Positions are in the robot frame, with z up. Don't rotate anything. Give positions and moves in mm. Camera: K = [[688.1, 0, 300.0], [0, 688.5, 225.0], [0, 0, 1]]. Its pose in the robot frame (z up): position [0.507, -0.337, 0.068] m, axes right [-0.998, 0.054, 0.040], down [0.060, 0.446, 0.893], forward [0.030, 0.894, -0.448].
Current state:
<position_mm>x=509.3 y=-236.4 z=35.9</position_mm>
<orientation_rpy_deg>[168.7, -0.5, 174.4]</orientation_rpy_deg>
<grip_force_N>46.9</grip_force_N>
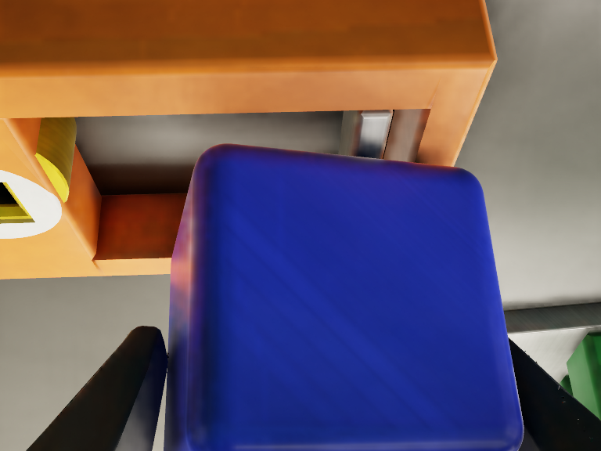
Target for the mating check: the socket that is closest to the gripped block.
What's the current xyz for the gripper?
x=509.3 y=-236.4 z=35.9

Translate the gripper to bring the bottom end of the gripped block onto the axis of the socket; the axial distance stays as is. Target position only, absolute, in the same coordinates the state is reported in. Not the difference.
x=522.1 y=-236.7 z=35.9

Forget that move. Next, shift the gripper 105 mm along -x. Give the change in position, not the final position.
x=-105.0 y=0.0 z=0.0

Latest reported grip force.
46.9 N
